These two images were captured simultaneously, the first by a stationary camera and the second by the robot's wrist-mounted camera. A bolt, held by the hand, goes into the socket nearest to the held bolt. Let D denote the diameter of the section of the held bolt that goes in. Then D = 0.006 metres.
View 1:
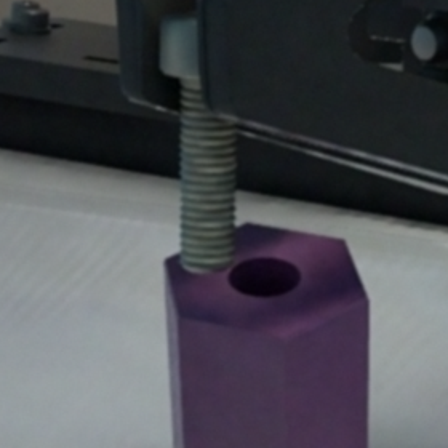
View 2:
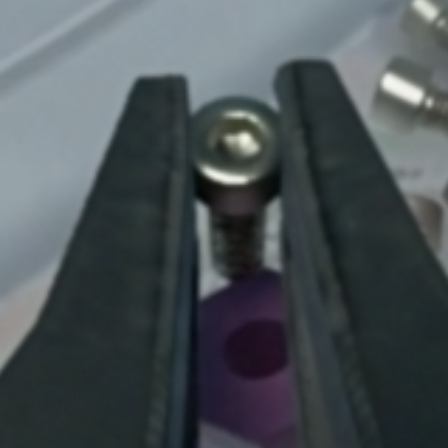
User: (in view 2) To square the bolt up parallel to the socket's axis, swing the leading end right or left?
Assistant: right

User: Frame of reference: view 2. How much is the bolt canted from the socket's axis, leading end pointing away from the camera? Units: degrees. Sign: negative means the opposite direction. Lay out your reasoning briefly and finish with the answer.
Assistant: Leading end at [238, 260]
20 mm back along its center line: [236, 175]
If it were straight, that would be at [189, 140]
The difference has a component of 41.4 px towards the camera
At about 7.03 px/mm, that's 41.4 / 7.03 = 5.9 mm
Its rear end leans asin(5.9 / 20) = 17° that way, so its leading end points away from the camera
So: 17

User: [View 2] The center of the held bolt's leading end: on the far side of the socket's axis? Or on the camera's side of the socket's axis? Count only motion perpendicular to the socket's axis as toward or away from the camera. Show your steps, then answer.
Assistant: View 2: leading end at [238, 260], socket at [259, 348]
View 1: leading end at [207, 268], socket at [264, 276]
Let g be the gap along the axis, d the offset away from view 2's camera, and s the offset to the right in view 2
s ≈ 1.6 mm
In view 2 it looks 10.2 mm out along the axis: 0.58 g + 0.81 d - 0.01 s = 10.2
In view 1 it looks 1.1 mm out along the axis: 0.84 g - 0.46 d + 0.29 s = 1.1
Solving: g = 5.5 mm, d = 8.7 mm
So: far side
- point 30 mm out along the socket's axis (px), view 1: [258, 32]
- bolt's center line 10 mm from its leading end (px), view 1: [208, 176]
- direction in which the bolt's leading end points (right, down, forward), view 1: [-0.01, 0.99, 0.17]
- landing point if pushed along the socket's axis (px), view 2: [249, 288]
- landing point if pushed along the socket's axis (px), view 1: [209, 310]
